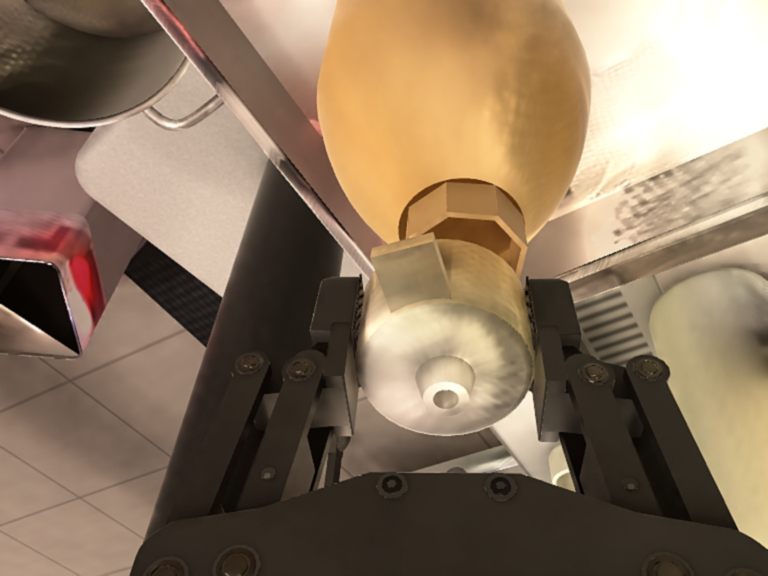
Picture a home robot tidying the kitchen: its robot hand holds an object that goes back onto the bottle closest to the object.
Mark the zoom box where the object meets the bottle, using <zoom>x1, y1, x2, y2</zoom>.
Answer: <zoom>190, 110, 600, 520</zoom>
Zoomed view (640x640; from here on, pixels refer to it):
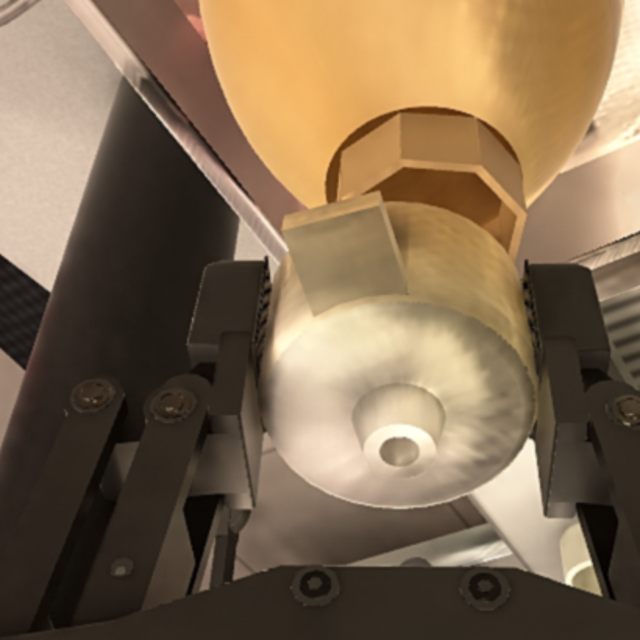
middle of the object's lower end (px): (395,306)
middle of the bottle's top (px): (427,236)
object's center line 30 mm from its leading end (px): (400,449)
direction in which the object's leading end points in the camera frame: [0.05, -0.57, 0.82]
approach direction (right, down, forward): [0.05, -0.67, 0.74]
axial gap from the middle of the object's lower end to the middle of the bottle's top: 0.018 m
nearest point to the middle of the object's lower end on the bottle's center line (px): (431,315)
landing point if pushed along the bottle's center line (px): (393,228)
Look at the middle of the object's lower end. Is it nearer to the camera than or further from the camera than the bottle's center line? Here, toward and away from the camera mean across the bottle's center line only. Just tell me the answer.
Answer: nearer
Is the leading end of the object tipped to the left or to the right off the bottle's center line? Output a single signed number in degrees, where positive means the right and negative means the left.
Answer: -1
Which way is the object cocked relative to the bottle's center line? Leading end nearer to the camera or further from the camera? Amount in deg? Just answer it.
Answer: further, 8 deg
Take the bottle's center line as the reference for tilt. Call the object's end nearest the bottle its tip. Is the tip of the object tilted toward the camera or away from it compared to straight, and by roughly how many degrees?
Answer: Away from the camera, 8°
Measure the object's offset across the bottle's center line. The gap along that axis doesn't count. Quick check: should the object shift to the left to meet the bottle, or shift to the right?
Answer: It should shift to the right.
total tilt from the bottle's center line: 8 deg
